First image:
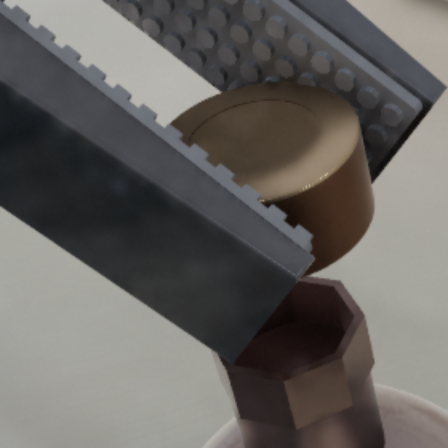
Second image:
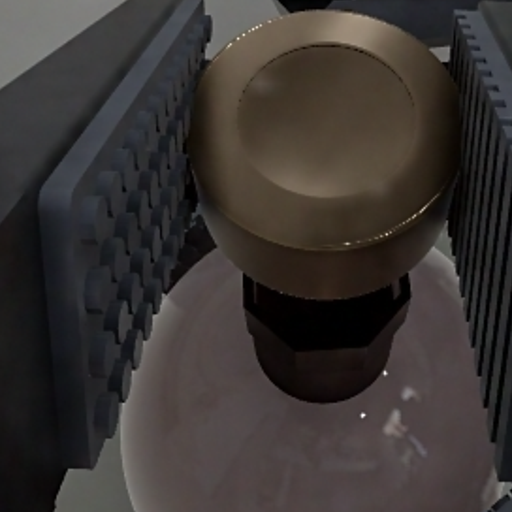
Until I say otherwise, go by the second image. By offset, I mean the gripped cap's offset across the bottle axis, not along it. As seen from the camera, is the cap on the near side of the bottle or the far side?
far
